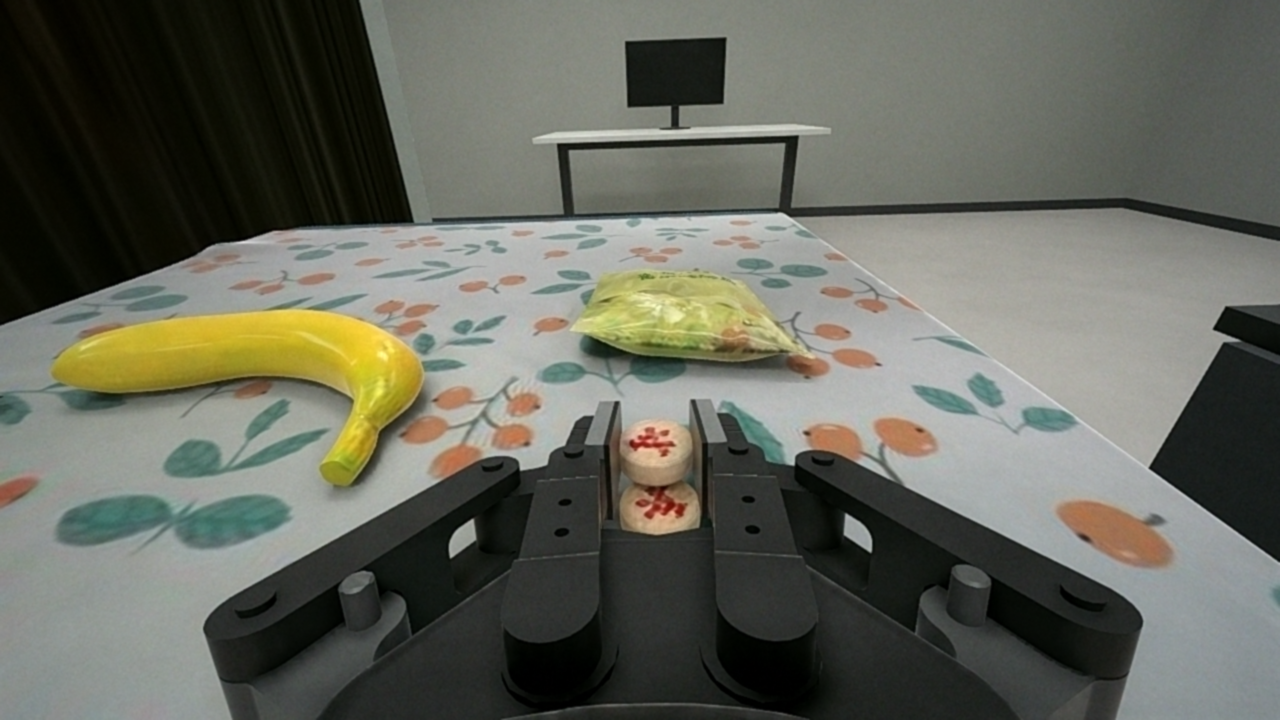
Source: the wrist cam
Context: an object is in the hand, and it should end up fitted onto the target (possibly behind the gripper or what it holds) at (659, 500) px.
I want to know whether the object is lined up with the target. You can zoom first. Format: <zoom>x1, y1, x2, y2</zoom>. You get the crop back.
<zoom>580, 400, 740, 560</zoom>
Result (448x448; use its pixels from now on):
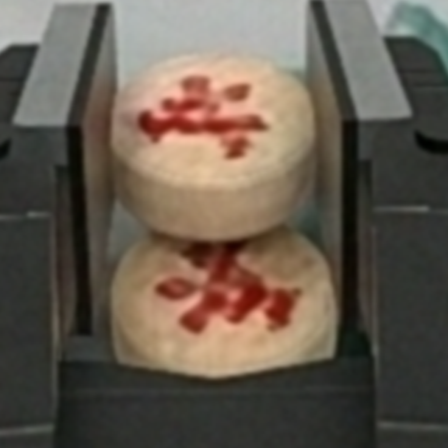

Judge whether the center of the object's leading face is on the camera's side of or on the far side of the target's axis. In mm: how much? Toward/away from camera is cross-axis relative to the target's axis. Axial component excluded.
14.6 mm to the far side

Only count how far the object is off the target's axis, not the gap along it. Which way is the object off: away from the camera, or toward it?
away

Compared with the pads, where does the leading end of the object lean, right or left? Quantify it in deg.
0°

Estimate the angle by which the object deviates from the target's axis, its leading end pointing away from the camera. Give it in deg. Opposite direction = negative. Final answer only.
-1
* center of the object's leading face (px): [214, 175]
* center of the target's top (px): [223, 281]
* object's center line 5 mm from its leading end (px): [213, 141]
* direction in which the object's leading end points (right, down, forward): [0.04, 0.89, 0.46]
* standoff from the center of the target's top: 2.6 mm
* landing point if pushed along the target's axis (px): [214, 192]
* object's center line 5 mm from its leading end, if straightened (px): [213, 141]
